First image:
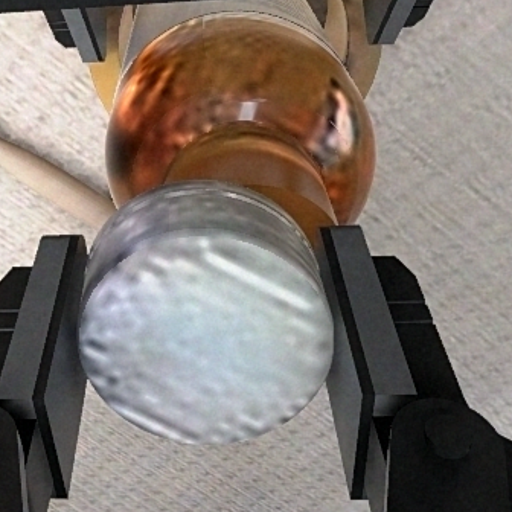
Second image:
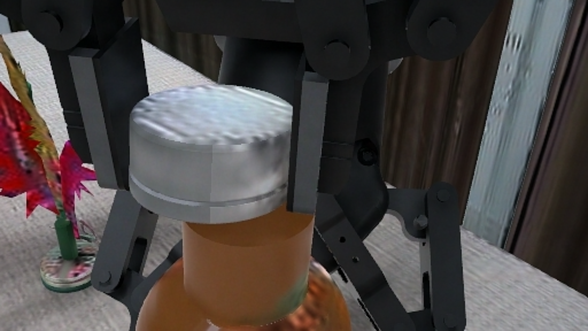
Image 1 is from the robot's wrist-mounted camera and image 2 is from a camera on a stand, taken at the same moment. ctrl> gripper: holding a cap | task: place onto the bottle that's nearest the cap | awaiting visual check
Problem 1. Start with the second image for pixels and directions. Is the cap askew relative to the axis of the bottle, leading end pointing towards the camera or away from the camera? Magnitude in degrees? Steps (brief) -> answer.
If it were straight, the cap would be seen about 58° from end-on
It's seen about 62° from end-on
Its tail end leans 62 - 58 = 4° away from the camera, so its leading end points towards the camera
Answer: towards, 4°

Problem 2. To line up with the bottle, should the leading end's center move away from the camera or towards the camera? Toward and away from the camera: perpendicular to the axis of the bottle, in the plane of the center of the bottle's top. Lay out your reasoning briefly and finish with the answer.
The second image: leading end at (213, 180), bottle at (249, 204)
The first image: leading end at (200, 284), bottle at (251, 266)
Let g be the gap along the axis, d the offset away from the second image's camera, and s the offset to the right in the second image
s ≈ -8.7 mm
In the second image it looks 6.0 mm out along the axis: 0.82 g + 0.57 d + 0.02 s = 6.0
In the first image it looks 2.6 mm out along the axis: 0.57 g - 0.81 d - 0.16 s = 2.6
Solving: g = 5.8 mm, d = 2.6 mm
Answer: towards

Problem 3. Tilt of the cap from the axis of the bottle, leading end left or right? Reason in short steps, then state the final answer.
Leading end at (213, 180)
10 mm back along its center line: (213, 144)
If it were straight, that would be at (212, 145)
The difference has a component of 1.6 px right
At about 4.15 px/mm, that's 1.6 / 4.15 = 0.4 mm
Its tail end leans asin(0.4 / 10) = 2° that way, so its leading end points left
Answer: left

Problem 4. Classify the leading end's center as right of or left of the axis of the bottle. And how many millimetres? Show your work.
Leading end at (213, 180), bottle at (249, 204)
Gap along the axis ≈ 5.8 mm
Pushed straight on, it lands at (214, 199)
Its miss has a component of 34.3 px left
Scale that way ≈ 3.93 px/mm
Offset = 34.3 / 3.93 = 8.7 mm
Answer: left, 8.7 mm

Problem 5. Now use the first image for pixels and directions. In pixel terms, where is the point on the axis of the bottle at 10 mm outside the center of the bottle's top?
(253, 300)

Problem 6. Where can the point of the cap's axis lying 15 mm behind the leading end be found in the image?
(200, 335)

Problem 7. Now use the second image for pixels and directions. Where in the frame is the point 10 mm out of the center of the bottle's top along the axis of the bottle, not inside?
(248, 170)

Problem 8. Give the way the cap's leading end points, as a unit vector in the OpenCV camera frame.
[-0.07, 0.89, 0.45]

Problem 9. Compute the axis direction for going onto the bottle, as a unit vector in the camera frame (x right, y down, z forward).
[-0.04, 0.86, 0.51]

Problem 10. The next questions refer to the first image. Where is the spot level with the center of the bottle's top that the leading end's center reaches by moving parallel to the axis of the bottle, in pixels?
(200, 265)

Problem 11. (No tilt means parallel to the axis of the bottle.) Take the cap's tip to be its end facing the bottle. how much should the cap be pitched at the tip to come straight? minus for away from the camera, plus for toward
+4°

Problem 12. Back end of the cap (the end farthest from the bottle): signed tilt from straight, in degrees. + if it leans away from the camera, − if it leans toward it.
-4°
